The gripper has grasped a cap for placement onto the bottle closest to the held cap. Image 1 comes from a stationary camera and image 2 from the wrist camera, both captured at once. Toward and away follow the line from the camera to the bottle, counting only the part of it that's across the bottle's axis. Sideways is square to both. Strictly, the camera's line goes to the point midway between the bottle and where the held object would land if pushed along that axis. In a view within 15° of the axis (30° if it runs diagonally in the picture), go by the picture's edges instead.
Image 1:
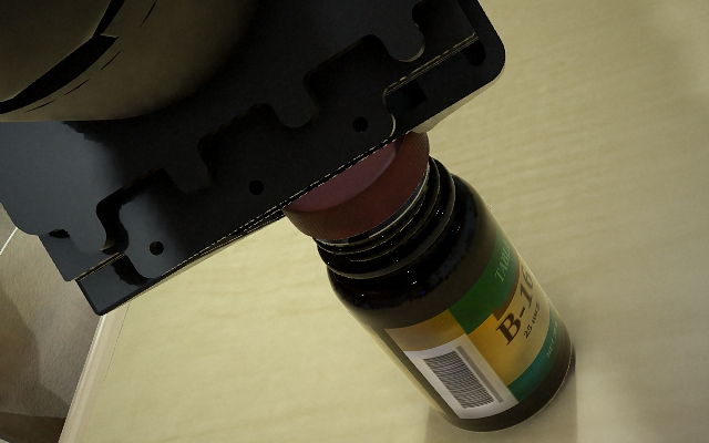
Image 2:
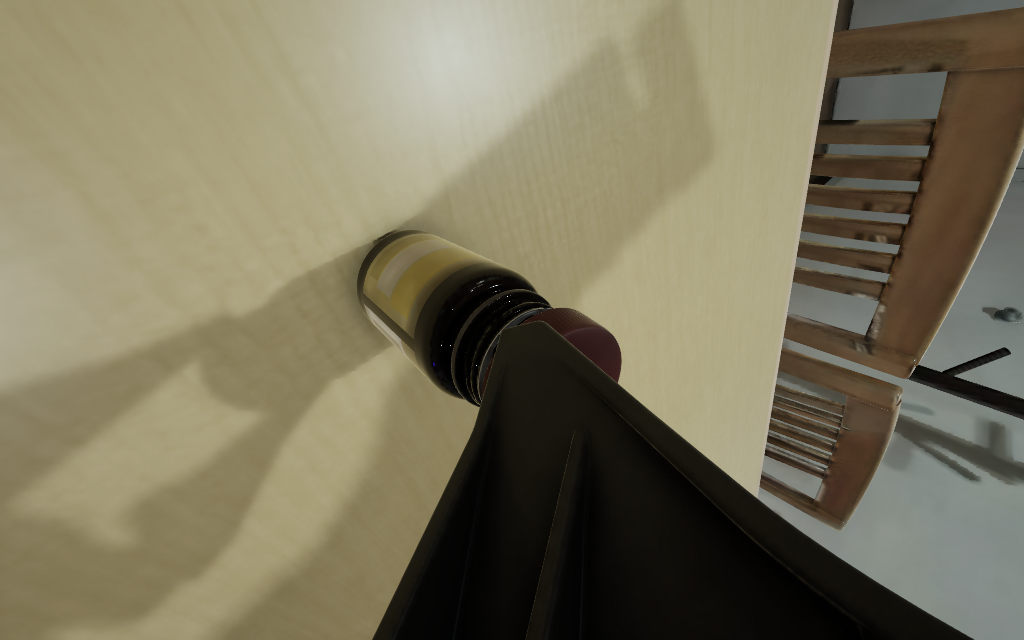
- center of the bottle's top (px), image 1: (362, 185)
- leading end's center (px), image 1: (356, 172)
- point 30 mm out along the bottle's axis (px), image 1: (301, 105)
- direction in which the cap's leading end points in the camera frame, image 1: [0.47, 0.56, 0.68]
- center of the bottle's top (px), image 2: (531, 366)
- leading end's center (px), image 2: (543, 372)
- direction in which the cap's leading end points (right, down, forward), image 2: [-0.55, -0.41, 0.73]
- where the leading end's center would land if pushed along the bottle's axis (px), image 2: (533, 366)
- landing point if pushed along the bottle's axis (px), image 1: (364, 183)
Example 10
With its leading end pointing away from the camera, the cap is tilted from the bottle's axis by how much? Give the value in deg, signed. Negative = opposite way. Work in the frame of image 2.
0.5
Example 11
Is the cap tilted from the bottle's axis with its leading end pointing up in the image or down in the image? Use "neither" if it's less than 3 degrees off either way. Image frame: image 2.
up
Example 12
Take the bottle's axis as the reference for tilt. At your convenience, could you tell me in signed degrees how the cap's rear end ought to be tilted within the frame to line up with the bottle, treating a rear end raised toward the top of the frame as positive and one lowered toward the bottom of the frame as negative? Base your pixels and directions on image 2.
+4.1°
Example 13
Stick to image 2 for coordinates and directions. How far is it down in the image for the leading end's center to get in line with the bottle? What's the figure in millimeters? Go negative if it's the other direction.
0
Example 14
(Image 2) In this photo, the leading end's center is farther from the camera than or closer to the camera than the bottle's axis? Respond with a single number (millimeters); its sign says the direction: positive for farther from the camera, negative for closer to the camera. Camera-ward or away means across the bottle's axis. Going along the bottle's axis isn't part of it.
1
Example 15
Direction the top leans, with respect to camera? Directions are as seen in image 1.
Toward the camera.
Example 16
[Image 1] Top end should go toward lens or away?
away
